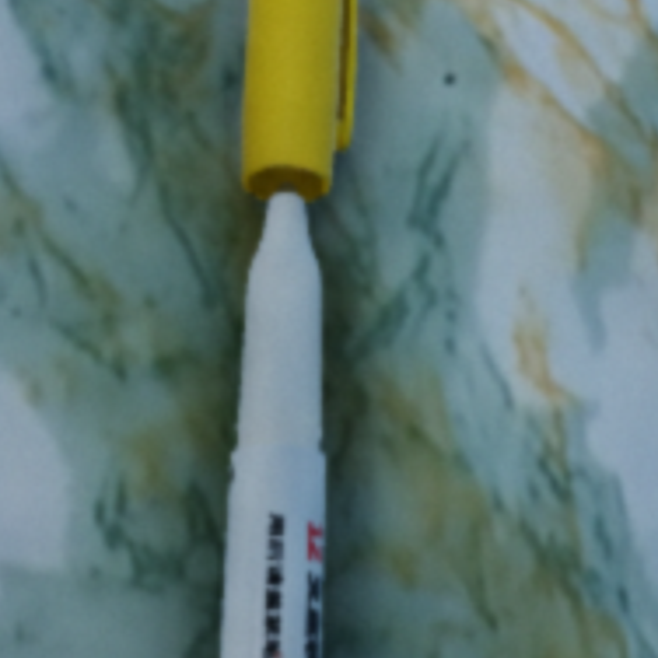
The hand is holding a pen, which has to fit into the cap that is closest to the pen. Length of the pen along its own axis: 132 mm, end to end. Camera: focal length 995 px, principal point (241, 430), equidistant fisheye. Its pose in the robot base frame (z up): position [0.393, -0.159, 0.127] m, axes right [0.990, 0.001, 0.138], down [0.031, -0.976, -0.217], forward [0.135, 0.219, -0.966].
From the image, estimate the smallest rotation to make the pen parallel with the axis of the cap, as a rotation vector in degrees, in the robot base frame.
[2, 0, -1]
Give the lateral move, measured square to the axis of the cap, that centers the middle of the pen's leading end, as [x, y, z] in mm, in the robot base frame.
[0.2, 0.0, -2.0]
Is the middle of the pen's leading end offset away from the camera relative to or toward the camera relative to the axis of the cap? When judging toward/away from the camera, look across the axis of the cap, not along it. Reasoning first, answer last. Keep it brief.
Leading end at (287, 182), cap at (286, 185)
Gap along the axis ≈ 0.6 mm
Pushed straight in, it lands at (287, 178)
Its miss has a component of 7.5 px toward the camera
Scale that way ≈ 3.81 px/mm
Offset = 7.5 / 3.81 = 2.0 mm
Answer: Toward
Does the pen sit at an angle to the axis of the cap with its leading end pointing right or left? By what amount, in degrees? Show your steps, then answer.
Leading end at (287, 182)
30 mm back along its center line: (279, 430)
If it were straight, that would be at (274, 432)
The difference has a component of 5.0 px right
At about 9.33 px/mm, that's 5.0 / 9.33 = 0.5 mm
Its back end leans asin(0.5 / 30) = 1° that way, so its leading end points left
Answer: Left, 1°
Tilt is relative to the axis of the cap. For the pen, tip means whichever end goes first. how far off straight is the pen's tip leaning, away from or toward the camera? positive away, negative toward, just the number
+2°
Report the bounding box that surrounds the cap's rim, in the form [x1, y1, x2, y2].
[247, 167, 325, 202]
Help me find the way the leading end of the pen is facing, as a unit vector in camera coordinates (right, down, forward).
[0.04, -0.97, 0.25]
